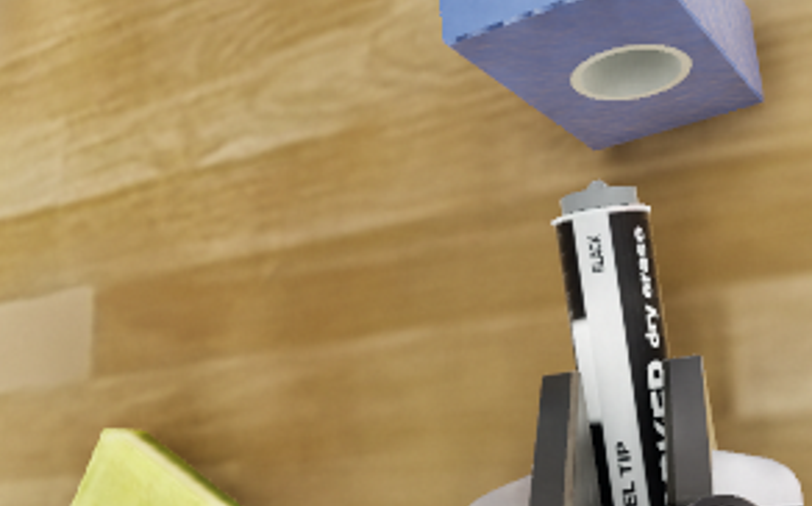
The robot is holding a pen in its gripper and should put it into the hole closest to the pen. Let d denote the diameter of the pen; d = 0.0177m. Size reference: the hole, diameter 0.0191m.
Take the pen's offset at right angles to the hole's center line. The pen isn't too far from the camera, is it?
No, it isn't.

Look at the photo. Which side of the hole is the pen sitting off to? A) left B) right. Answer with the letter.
A

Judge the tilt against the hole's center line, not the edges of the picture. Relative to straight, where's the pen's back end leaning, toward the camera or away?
It's leaning away from the camera.
